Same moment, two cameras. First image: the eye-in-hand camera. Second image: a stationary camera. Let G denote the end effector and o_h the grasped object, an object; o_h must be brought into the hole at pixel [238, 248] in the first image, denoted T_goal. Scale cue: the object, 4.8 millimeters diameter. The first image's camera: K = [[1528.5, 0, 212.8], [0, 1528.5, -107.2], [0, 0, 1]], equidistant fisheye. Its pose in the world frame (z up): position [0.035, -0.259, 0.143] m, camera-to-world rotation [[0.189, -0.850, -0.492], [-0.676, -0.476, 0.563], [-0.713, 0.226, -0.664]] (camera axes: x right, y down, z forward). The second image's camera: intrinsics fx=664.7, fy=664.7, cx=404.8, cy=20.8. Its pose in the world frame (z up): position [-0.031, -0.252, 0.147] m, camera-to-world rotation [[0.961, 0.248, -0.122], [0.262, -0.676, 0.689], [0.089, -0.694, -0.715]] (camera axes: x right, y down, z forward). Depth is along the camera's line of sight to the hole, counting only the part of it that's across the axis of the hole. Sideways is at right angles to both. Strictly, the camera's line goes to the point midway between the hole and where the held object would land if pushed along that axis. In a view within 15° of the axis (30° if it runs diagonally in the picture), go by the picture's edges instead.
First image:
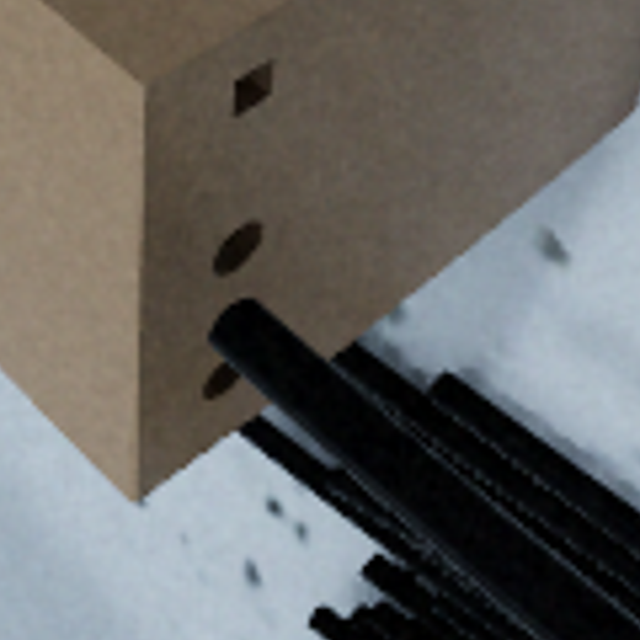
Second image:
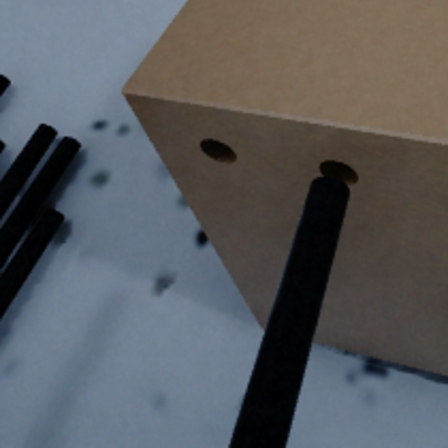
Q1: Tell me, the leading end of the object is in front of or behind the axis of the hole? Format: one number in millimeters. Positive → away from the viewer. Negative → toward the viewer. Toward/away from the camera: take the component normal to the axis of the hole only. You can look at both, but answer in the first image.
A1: -5

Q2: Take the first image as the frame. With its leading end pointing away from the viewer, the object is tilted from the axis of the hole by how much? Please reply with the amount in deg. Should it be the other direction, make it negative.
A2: 9

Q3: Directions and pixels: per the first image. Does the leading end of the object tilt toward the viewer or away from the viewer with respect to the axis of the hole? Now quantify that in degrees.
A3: Away, 9°
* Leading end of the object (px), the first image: (234, 324)
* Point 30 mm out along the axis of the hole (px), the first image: (530, 492)
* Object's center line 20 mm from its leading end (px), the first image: (424, 492)
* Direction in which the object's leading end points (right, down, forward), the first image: [-0.62, -0.40, 0.68]
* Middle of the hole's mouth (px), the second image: (338, 173)
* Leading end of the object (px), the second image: (330, 189)
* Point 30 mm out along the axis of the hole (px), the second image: (239, 422)
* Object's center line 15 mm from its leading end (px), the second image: (295, 312)
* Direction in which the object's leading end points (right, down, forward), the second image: [0.15, -0.63, 0.77]
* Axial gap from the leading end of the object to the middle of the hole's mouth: 6 mm
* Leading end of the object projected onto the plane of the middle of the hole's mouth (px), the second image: (347, 146)
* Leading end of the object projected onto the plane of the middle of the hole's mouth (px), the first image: (176, 272)
